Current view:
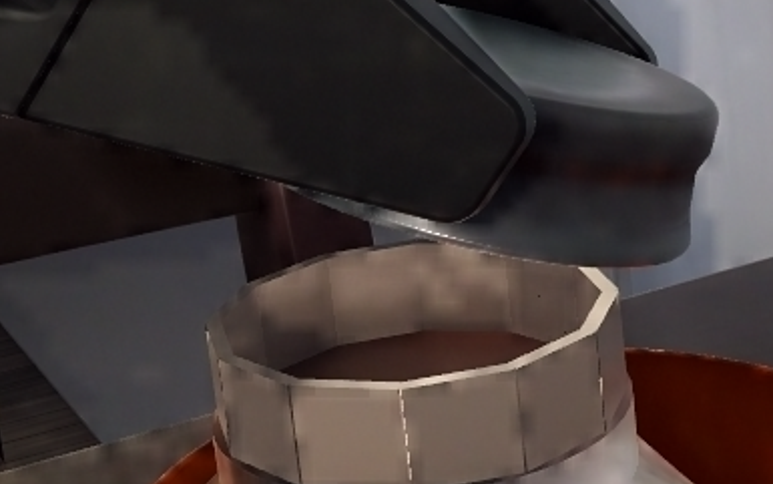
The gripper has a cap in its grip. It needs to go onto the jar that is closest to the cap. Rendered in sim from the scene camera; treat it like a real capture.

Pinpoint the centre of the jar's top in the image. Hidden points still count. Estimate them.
(408, 306)

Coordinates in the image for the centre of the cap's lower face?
(456, 185)

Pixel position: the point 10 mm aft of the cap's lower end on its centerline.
(482, 78)

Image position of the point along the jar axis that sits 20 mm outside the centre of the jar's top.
(382, 85)

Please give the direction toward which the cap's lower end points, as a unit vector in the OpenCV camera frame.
[-0.21, 0.96, 0.18]

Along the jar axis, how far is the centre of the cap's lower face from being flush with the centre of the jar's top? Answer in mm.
8.1 mm

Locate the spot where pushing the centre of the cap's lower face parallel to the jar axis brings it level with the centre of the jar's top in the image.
(465, 269)

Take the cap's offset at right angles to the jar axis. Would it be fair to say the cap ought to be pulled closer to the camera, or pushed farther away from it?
pulled

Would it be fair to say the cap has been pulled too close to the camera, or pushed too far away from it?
pushed

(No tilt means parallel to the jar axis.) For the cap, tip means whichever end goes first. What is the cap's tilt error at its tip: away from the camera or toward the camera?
The tip is off by 3° toward the camera.

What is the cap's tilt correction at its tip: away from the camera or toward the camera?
The tip needs 3° away from the camera.

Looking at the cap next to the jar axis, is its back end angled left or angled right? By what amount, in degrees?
19° right

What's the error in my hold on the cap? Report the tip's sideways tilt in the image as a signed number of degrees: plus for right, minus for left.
-19°

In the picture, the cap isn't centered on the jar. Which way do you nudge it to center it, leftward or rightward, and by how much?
Leftward, 5.4 mm

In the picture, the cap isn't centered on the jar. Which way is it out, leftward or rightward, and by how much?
Rightward, 5.4 mm
